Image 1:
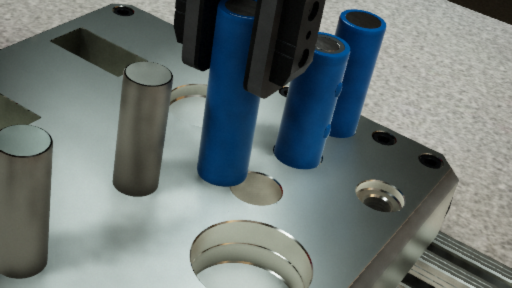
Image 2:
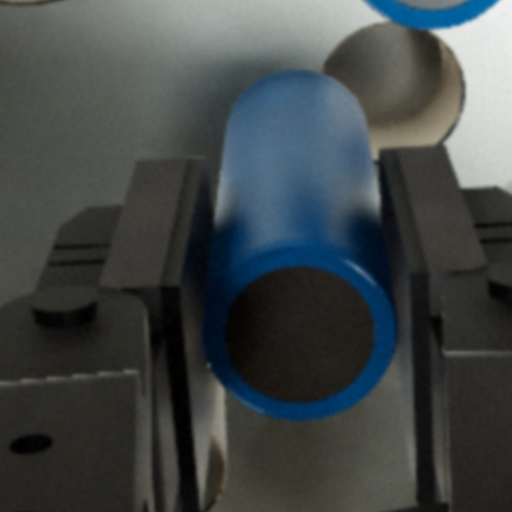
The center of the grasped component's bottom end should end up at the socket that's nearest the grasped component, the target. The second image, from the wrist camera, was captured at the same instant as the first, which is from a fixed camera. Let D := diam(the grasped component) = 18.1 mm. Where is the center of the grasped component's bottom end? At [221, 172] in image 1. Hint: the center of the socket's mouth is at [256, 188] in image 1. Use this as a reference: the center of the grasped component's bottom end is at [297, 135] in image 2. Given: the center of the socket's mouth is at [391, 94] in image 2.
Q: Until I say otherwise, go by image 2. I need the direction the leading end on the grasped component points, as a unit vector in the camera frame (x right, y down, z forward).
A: [-0.09, -0.37, 0.92]
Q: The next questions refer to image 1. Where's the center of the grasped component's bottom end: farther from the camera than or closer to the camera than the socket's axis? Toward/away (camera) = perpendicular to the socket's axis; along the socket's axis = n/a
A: farther
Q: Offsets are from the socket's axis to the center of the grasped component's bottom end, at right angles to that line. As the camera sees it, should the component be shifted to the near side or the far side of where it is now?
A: the near side
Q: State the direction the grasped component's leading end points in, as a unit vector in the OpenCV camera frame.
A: [-0.14, 0.84, 0.53]
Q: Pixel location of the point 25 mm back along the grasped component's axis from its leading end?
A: [230, 112]
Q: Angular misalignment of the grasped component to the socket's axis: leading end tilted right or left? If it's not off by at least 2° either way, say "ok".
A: right
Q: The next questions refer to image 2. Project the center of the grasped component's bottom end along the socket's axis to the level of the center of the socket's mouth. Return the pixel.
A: [296, 130]
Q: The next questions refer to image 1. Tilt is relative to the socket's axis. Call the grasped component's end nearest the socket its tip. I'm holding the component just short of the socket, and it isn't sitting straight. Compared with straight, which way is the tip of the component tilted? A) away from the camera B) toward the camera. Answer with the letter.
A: B
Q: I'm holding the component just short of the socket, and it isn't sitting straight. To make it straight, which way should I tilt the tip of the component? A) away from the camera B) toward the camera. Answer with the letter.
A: A
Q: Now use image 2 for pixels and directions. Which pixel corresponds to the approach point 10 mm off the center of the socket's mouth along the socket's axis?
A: [400, 117]
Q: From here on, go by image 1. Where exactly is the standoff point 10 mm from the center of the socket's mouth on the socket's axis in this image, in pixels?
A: [261, 165]
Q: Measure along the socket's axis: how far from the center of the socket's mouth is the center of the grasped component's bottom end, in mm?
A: 2 mm
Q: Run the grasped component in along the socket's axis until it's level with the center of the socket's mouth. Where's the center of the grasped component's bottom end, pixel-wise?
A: [221, 177]
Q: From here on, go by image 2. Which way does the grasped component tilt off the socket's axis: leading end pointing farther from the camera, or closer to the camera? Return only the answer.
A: farther
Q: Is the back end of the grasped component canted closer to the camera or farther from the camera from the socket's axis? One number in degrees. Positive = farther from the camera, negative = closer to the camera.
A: -2
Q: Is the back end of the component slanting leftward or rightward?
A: It slants leftward.
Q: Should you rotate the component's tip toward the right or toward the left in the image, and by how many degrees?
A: Toward the left, 3°
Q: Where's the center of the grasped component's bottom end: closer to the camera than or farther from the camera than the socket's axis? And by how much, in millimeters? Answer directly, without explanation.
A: 1 mm farther
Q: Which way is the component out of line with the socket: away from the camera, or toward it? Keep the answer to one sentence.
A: It is out of line away from the camera.
